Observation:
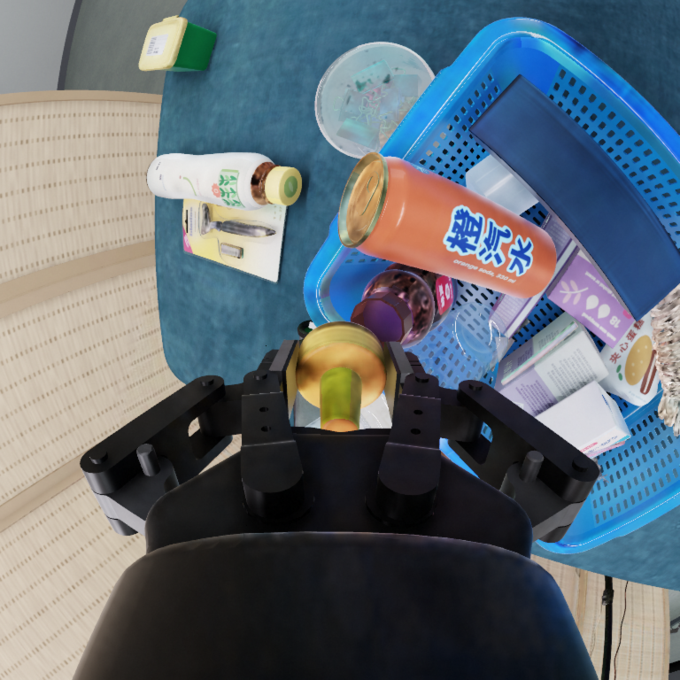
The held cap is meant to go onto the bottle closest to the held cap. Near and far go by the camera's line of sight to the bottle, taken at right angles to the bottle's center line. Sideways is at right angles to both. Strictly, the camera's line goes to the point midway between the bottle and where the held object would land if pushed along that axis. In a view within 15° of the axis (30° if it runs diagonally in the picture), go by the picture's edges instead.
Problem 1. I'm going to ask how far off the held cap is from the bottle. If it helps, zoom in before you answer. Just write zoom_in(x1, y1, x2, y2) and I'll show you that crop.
zoom_in(180, 220, 450, 490)
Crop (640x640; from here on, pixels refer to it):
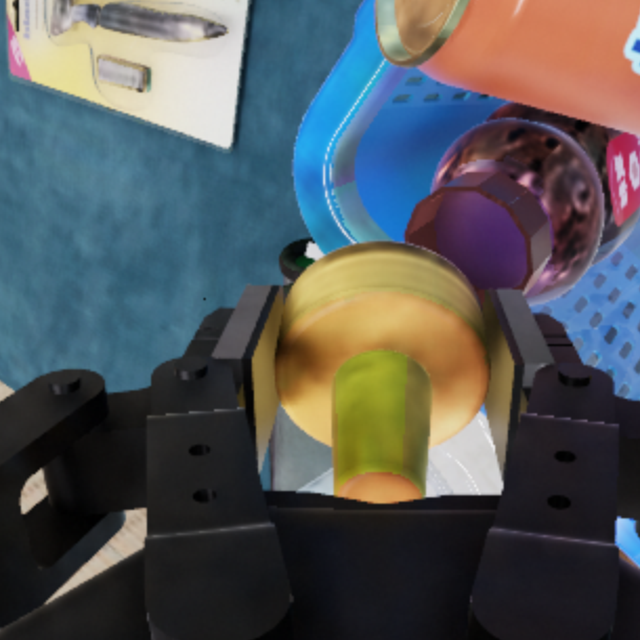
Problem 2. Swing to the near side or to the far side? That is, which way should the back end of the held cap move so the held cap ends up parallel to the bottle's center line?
far side
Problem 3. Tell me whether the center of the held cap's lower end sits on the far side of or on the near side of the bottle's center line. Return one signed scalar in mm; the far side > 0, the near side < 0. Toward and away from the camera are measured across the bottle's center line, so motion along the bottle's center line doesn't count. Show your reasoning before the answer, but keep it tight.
Leading end at (382, 323), bottle at (466, 253)
Gap along the axis ≈ 43.4 mm
Pushed straight on, it lands at (465, 254)
Its miss has a component of 1.3 px to the far side
Scale that way ≈ 3.47 px/mm
Offset = 1.3 / 3.47 = 0.4 mm
Final answer: +0.4
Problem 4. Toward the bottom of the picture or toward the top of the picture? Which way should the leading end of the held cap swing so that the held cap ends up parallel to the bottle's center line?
down
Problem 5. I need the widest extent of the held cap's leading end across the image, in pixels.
198
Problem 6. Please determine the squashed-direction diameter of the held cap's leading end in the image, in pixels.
160
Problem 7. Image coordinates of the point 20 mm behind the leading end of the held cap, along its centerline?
(381, 387)
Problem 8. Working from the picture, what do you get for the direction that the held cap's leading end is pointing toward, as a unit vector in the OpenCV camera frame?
[0.01, -0.55, 0.83]
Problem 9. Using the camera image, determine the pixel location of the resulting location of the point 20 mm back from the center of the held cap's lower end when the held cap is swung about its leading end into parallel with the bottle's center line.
(331, 365)
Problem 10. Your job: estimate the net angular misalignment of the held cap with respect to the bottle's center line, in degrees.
29
